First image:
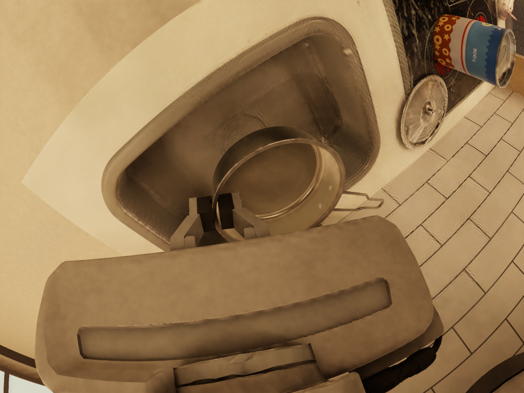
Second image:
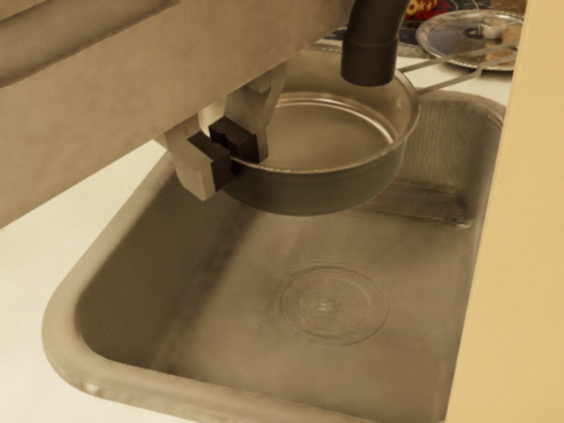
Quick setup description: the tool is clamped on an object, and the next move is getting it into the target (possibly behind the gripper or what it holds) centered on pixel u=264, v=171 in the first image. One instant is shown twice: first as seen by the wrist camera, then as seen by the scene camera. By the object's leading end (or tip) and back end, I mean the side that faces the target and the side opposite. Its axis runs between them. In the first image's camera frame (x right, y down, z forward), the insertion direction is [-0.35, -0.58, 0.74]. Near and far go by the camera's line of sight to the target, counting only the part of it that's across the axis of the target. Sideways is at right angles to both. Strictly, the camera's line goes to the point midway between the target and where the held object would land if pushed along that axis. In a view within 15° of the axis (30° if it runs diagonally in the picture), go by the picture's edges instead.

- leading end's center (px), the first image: (269, 177)
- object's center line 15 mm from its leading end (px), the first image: (276, 189)
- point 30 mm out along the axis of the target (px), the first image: (279, 191)
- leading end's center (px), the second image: (302, 154)
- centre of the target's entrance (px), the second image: (324, 197)
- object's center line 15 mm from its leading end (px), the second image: (302, 127)
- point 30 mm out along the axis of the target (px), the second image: (324, 141)
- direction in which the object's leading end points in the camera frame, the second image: [0.02, 0.73, 0.68]
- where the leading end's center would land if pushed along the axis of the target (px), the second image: (303, 193)
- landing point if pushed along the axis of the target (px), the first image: (259, 163)
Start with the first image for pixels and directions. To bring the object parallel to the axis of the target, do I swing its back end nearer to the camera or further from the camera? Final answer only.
nearer
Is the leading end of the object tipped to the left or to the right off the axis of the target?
right
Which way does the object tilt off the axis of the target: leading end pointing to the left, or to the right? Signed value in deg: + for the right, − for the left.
5
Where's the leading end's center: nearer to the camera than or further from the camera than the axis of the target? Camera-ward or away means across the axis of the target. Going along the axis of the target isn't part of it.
nearer
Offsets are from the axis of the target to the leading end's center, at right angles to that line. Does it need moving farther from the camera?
Yes.
